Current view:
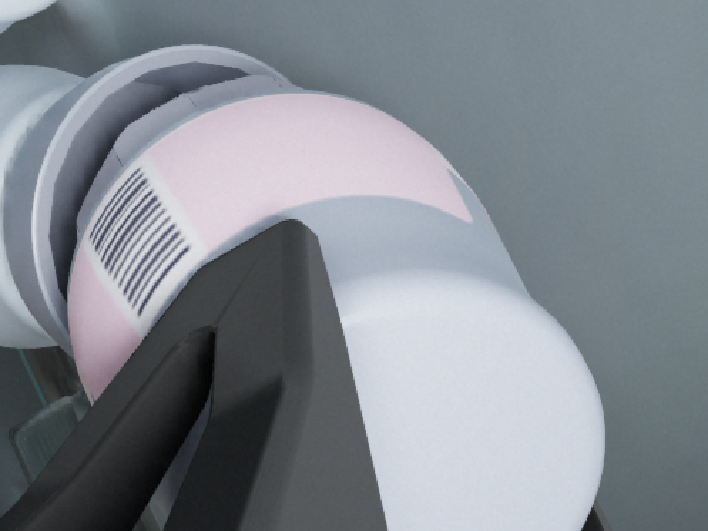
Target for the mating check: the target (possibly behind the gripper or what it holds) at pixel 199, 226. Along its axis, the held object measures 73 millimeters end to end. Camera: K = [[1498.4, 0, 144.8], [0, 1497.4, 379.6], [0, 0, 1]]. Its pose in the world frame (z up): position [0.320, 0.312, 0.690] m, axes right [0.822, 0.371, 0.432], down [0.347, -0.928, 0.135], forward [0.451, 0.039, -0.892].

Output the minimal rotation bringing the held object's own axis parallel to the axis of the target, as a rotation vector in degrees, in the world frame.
[-23, 6, 0]
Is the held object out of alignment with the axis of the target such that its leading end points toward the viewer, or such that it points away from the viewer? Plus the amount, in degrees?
Away, 13°
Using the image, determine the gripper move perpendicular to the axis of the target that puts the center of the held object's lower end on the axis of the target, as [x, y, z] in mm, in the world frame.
[-0.3, 0.1, 0.0]
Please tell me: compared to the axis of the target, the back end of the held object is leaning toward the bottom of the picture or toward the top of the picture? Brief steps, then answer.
Leading end at [235, 231]
50 mm back along its center line: [335, 392]
If it were straight, that would be at [449, 252]
The difference has a component of 149.7 px toward the bottom of the picture
At about 8.8 px/mm, that's 149.7 / 8.8 = 17.0 mm
Its back end leans asin(17.0 / 50) = 20° that way, so its leading end points toward the top of the picture
=> Down
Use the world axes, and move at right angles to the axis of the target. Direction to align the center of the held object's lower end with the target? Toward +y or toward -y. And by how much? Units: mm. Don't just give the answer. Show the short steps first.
Move toward the bottom of the picture ≈ -0.2 mm, along [0.31, -0.95, 0.00]
Move away from the viewer ≈ -0.2 mm, along [0.95, 0.31, 0.00]
y: -0.2 × -0.95 + -0.2 × 0.31 = 0.1 mm
=> +y, 0.1 mm
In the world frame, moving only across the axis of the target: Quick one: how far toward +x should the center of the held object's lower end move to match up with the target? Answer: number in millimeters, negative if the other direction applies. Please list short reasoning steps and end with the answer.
Move toward the bottom of the picture ≈ -0.2 mm, along [0.31, -0.95, 0.00]
Move away from the viewer ≈ -0.2 mm, along [0.95, 0.31, 0.00]
x: -0.2 × 0.31 + -0.2 × 0.95 = -0.3 mm
=> -0.3
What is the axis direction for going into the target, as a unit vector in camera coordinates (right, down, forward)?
[-0.43, -0.14, 0.89]
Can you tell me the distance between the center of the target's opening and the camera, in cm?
22.5 cm
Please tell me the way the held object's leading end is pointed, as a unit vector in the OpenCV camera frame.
[-0.17, -0.45, 0.87]
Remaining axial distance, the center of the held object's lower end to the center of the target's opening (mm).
10.8 mm
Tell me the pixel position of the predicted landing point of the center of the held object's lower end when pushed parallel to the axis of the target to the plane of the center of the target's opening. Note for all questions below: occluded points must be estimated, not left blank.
[200, 228]
